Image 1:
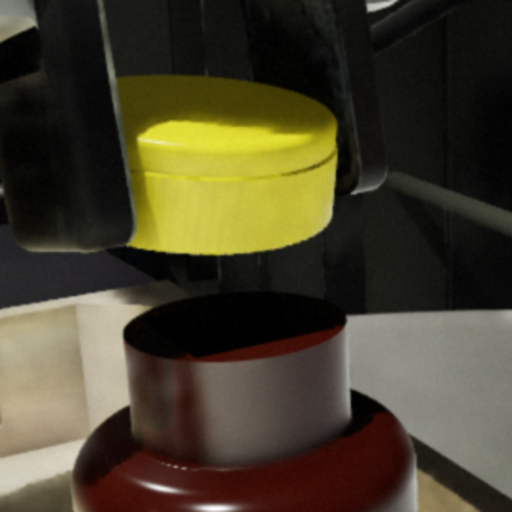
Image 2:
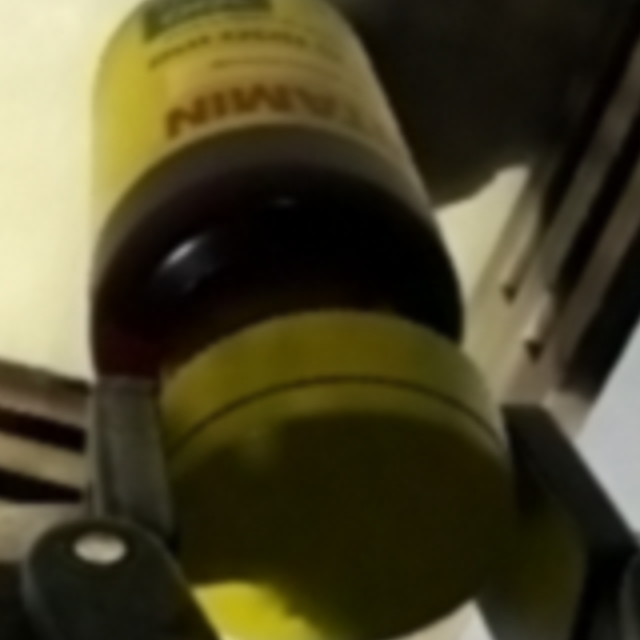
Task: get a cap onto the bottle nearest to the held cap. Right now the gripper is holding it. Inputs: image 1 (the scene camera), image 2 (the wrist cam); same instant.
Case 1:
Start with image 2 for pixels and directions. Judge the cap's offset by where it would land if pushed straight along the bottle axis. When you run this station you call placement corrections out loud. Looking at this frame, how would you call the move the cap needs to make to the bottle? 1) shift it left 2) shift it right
1

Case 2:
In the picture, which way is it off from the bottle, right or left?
right

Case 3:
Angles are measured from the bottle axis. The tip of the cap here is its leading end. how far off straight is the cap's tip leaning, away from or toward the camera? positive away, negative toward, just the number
-10.4°

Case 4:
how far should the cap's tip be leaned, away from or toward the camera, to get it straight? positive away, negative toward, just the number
+10.4°

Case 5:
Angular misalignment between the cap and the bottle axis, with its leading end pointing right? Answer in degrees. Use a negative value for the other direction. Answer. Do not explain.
2.5

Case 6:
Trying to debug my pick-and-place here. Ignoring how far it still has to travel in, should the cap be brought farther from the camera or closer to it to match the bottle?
Farther
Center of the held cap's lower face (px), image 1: (194,202)
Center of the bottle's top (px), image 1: (235,323)
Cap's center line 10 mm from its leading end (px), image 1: (197,136)
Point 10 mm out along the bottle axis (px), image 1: (230,255)
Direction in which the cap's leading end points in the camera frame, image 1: [-0.08, 0.92, 0.39]
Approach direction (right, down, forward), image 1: [0.05, 0.96, 0.27]
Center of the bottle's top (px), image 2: (294,425)
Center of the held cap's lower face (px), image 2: (322,446)
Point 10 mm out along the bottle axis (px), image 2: (303,473)
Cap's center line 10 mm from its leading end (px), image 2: (331,513)
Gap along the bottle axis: 16.5 mm
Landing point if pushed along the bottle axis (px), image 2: (306,368)
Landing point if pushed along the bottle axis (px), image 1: (202,311)

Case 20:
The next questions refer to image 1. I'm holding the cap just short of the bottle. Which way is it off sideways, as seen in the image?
Left.

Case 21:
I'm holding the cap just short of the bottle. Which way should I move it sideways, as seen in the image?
Right.
